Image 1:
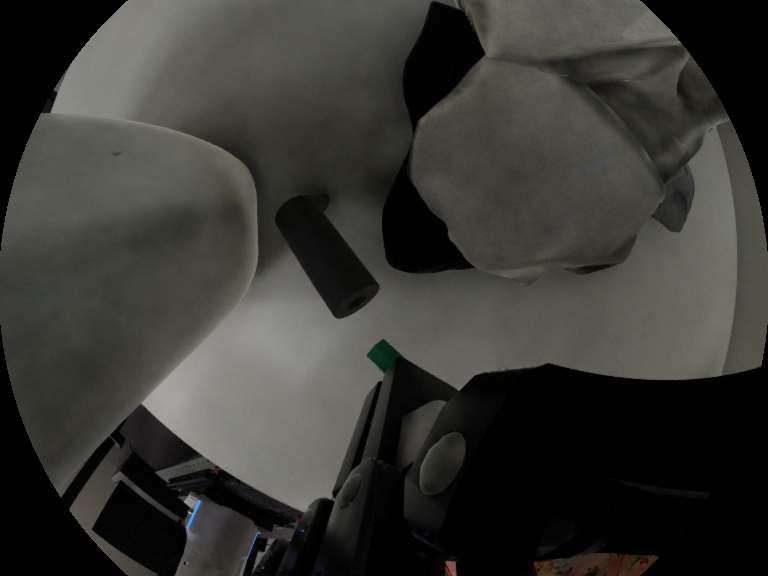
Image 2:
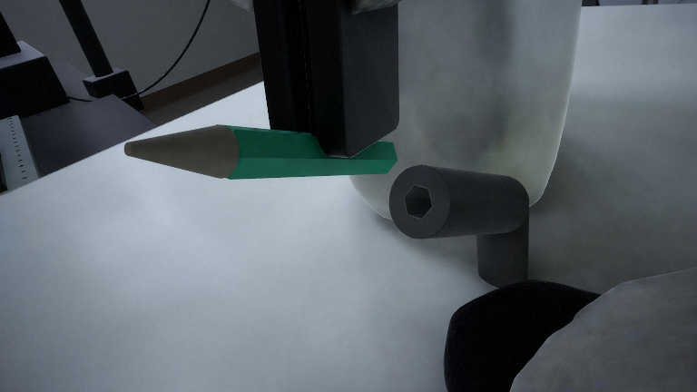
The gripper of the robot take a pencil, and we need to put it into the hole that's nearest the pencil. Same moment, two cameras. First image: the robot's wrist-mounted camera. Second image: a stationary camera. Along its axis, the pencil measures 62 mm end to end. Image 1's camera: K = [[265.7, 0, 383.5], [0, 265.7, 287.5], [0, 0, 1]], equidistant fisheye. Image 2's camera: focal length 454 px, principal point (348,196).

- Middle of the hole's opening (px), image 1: (357,302)
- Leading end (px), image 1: (374,348)
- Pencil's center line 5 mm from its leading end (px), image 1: (386,359)
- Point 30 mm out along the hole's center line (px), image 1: (408,370)
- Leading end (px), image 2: (383,156)
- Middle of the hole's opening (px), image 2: (417,201)
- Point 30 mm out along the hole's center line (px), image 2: (338,199)
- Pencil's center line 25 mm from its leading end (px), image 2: (317,154)
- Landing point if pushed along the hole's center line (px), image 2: (426,162)
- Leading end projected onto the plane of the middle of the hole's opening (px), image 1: (342,302)
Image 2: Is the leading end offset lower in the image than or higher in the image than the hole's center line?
Higher
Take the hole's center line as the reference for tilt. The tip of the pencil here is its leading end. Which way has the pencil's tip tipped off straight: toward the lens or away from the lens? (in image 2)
Away from the lens, by 10°.
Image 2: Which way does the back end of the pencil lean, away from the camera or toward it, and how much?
Toward the camera, 10 degrees.
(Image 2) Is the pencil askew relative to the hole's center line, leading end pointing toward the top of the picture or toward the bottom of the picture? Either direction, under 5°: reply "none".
none
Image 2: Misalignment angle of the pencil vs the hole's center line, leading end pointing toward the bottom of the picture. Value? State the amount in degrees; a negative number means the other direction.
-4
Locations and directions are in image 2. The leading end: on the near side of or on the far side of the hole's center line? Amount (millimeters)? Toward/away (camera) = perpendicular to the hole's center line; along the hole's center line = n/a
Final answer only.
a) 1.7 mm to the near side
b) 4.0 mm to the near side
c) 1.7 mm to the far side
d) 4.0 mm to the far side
a
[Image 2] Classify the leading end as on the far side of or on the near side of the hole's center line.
Near side
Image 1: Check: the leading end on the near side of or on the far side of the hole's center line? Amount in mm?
Near side, 9.7 mm
